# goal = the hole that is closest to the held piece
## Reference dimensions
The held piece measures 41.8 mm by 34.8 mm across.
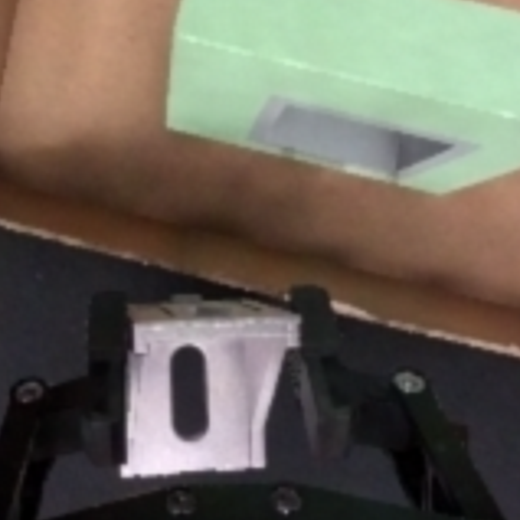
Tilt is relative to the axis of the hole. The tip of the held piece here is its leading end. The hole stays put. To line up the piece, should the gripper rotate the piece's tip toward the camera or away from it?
Rotate the tip 6.1° away from the camera.

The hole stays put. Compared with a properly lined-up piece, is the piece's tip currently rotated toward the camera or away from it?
The tip is rotated 6.1° toward the camera.

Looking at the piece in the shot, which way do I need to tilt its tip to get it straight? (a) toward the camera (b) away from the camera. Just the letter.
b

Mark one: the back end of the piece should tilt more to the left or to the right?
left

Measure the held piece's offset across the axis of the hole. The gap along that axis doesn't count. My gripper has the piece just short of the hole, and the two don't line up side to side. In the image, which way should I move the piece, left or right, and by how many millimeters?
Right, 25.3 mm
